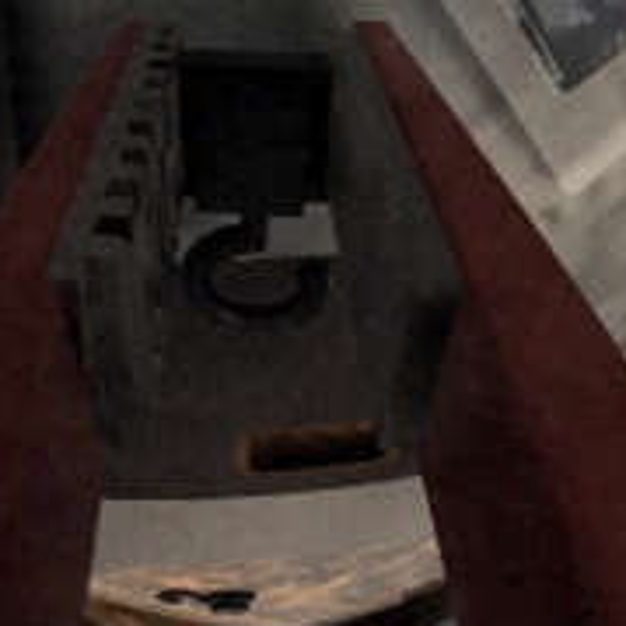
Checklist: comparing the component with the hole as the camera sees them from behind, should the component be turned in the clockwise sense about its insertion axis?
No
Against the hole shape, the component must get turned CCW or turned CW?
CCW
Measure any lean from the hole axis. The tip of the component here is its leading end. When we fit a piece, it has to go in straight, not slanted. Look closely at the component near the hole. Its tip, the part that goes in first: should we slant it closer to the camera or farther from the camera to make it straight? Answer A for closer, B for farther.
B
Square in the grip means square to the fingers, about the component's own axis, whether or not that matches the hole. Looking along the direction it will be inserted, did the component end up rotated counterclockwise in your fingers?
No
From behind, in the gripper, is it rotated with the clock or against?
with
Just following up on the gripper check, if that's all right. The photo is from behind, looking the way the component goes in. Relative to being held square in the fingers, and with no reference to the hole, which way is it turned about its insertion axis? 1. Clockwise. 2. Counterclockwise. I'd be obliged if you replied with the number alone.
1
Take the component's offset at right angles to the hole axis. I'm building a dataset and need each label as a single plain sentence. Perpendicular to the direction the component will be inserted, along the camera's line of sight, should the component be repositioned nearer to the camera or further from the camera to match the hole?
It should be repositioned nearer to the camera.
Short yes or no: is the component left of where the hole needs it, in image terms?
Yes
